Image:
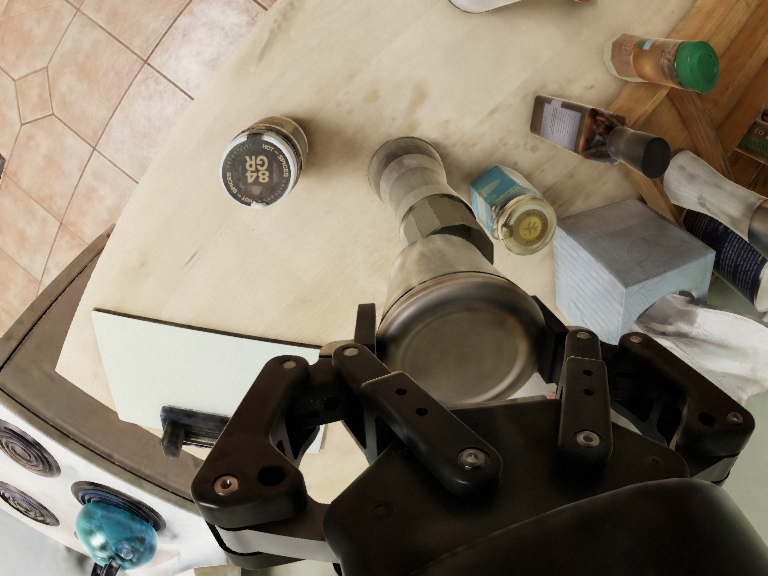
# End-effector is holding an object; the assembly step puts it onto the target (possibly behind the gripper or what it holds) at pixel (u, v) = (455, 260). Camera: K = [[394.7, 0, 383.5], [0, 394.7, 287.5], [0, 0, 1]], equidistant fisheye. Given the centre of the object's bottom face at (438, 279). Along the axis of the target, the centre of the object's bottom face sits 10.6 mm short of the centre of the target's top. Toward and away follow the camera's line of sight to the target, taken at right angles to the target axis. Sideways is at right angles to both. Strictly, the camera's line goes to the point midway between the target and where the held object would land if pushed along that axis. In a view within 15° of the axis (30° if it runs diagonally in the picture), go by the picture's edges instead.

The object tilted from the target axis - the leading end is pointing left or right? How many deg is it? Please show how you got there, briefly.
Leading end at (438, 279)
50 mm back along its center line: (458, 342)
If it were straight, that would be at (465, 346)
The difference has a component of 5.0 px left
At about 2.62 px/mm, that's 5.0 / 2.62 = 1.9 mm
Its tail end leans asin(1.9 / 50) = 2° that way, so its leading end points right
So: 2° right

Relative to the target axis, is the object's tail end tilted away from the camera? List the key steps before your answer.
Leading end at (438, 279)
50 mm back along its center line: (458, 342)
If it were straight, that would be at (465, 346)
The difference has a component of 6.8 px toward the camera
At about 1.9 px/mm, that's 6.8 / 1.9 = 3.6 mm
Its tail end leans asin(3.6 / 50) = 4° that way, so its leading end points away from the camera
So: no
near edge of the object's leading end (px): (417, 238)
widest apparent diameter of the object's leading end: 100 px
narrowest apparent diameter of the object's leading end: 86 px
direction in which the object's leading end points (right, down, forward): [-0.04, -0.49, 0.87]
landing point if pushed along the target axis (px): (433, 269)
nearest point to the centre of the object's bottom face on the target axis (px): (460, 270)
